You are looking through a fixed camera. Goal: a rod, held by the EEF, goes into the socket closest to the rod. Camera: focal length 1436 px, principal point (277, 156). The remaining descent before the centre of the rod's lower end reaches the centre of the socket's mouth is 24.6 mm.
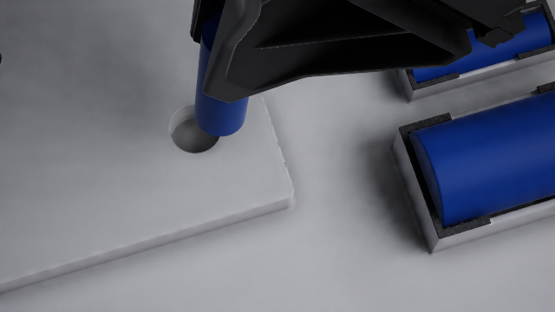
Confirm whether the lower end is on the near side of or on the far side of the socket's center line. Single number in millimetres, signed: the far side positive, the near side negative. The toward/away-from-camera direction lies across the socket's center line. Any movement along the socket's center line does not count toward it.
-4
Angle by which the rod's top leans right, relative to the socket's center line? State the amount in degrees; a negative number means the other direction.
4
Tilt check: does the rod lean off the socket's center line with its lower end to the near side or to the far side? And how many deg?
7° to the near side
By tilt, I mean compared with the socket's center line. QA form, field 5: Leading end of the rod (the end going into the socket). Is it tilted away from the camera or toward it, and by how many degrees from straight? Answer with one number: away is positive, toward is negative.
-7°
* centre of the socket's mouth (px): (195, 128)
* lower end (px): (219, 113)
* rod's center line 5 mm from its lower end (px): (220, 106)
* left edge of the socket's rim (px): (169, 129)
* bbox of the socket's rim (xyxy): [169, 104, 220, 152]
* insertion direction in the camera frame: [-0.04, 0.31, 0.95]
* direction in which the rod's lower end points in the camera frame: [-0.10, 0.43, 0.90]
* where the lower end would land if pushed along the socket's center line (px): (219, 139)
